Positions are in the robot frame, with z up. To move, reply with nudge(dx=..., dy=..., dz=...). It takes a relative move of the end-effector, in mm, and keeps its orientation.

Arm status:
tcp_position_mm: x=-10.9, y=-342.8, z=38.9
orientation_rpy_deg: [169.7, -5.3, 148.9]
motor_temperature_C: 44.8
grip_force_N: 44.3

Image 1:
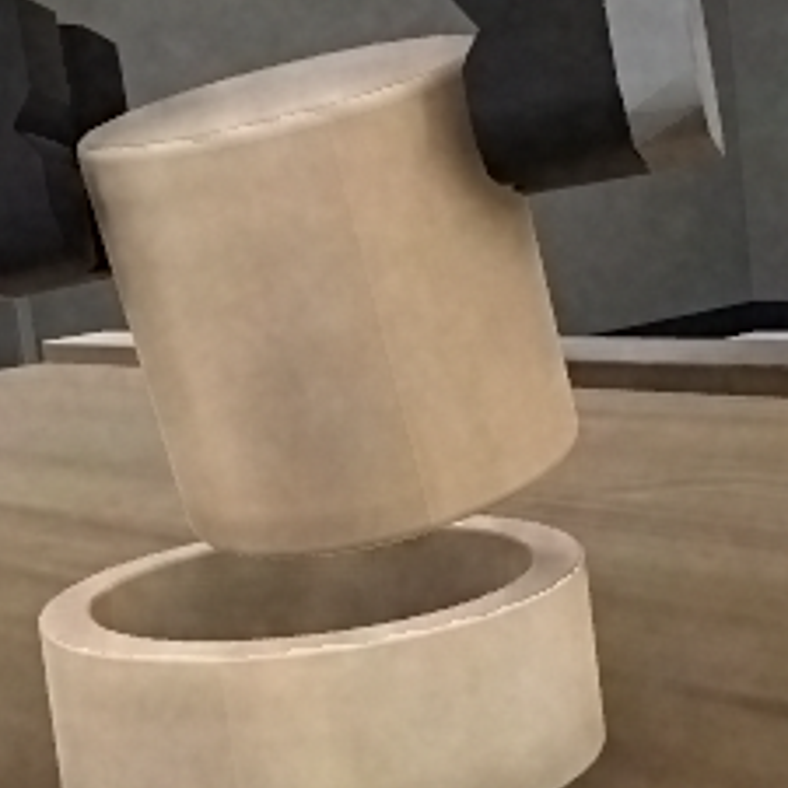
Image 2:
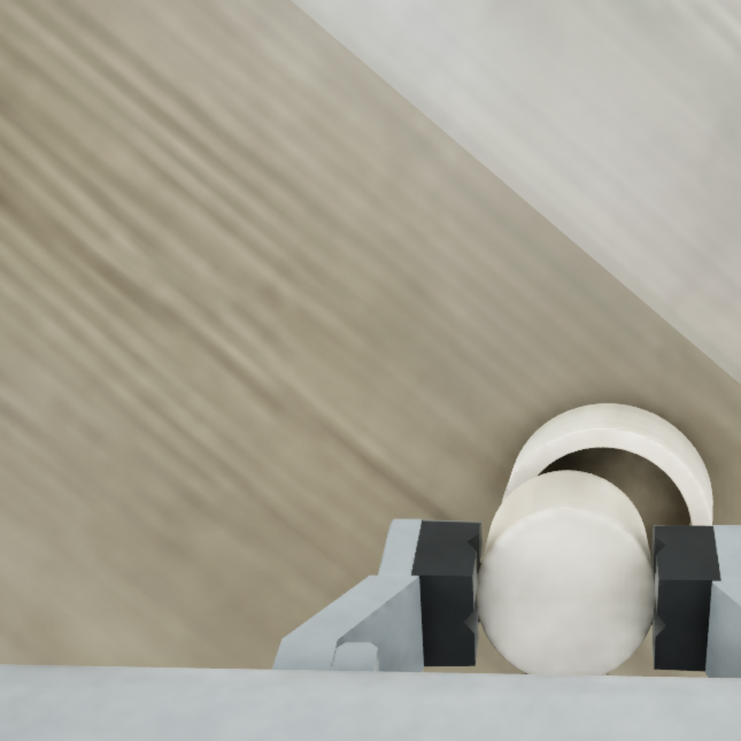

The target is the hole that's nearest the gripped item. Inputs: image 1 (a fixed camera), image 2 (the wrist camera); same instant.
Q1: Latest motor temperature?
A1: 44.8 C
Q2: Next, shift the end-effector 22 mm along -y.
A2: nudge(dx=0.0, dy=-22.0, dz=0.0)
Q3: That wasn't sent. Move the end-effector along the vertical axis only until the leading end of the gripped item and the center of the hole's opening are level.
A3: nudge(dx=0.0, dy=0.0, dz=-7.2)
